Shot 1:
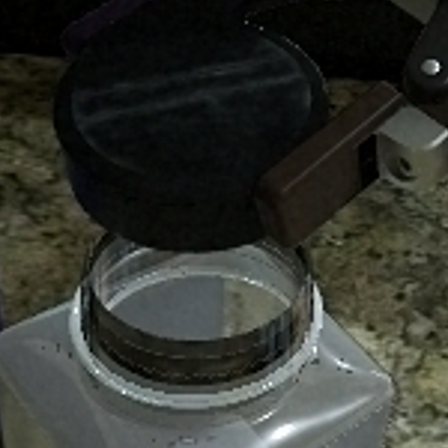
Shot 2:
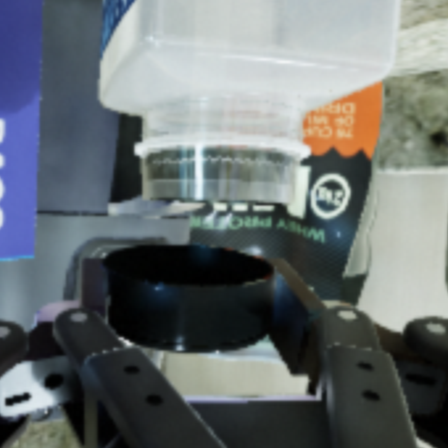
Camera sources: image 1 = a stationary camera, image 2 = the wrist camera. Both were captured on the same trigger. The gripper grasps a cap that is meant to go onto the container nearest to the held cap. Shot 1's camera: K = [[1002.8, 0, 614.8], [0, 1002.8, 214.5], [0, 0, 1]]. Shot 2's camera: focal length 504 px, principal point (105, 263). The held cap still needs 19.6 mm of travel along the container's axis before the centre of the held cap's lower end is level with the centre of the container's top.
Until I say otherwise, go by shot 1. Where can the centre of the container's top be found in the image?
(202, 263)

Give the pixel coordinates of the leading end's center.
(204, 158)

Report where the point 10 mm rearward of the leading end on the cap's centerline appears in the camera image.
(200, 127)

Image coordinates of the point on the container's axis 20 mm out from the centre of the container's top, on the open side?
(203, 198)

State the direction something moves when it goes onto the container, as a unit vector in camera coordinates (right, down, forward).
[-0.27, 0.73, 0.62]

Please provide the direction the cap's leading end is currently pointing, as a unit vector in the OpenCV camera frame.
[-0.21, 0.63, 0.75]

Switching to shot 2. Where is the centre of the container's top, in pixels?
(215, 202)

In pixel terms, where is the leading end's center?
(186, 262)

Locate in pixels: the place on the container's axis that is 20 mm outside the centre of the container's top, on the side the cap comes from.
(212, 262)

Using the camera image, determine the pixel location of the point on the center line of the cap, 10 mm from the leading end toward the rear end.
(184, 292)

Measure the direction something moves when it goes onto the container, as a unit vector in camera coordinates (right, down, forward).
[0.04, -0.99, -0.10]

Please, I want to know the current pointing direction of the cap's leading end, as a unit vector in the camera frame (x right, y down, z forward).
[0.01, -0.97, -0.26]

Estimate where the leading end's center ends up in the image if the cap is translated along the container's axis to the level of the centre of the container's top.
(189, 199)

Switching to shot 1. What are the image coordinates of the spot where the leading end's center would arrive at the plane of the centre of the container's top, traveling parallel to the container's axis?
(203, 222)

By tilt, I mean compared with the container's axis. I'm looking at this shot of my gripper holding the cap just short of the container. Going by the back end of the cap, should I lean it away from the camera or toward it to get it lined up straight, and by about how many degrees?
Away from the camera, 8°

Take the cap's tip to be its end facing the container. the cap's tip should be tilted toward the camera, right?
yes

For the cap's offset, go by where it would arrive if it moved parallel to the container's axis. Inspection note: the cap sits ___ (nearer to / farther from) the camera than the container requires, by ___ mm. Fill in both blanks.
Farther from, 13.9 mm
